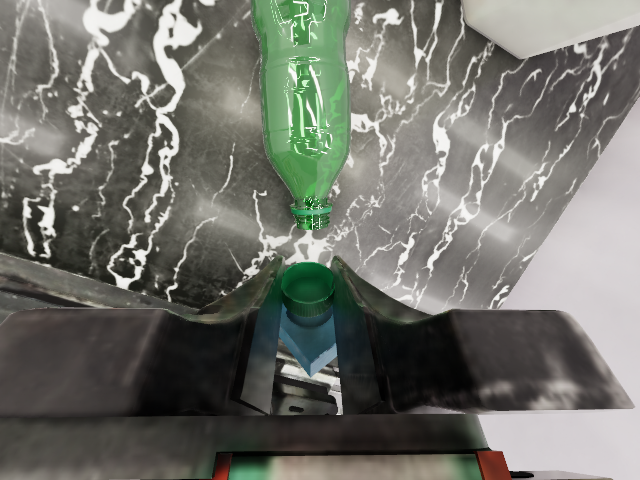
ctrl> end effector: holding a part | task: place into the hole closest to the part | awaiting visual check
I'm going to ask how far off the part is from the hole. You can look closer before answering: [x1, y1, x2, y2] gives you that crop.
[180, 240, 370, 430]
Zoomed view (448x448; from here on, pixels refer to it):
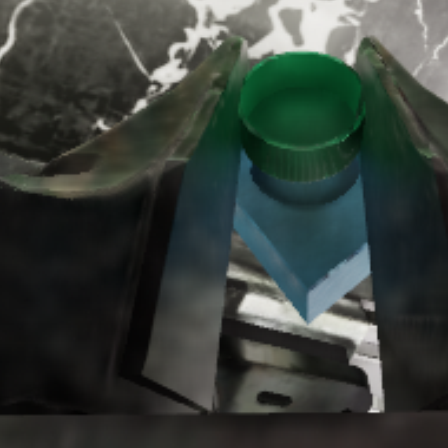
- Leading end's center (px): (302, 132)
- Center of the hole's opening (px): (305, 157)
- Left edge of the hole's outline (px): (248, 158)
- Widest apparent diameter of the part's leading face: 123 px
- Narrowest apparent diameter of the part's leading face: 99 px
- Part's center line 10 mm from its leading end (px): (302, 104)
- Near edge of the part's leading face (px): (302, 185)
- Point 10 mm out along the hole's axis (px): (305, 135)
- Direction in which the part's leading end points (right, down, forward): [-0.04, 0.78, 0.63]
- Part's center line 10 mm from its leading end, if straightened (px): (302, 103)
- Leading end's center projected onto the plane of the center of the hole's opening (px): (302, 216)
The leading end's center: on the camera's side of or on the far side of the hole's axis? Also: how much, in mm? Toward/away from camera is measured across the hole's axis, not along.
Camera's side, 19.8 mm
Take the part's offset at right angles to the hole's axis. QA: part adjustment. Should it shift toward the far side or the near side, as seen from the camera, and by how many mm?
Far side, 19.8 mm
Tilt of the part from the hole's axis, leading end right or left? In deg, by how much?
Left, 0.6 deg
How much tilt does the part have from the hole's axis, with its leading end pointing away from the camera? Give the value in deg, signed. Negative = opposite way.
1.8
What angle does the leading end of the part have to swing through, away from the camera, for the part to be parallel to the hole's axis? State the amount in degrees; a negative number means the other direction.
-1.8
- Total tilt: 1.9 deg
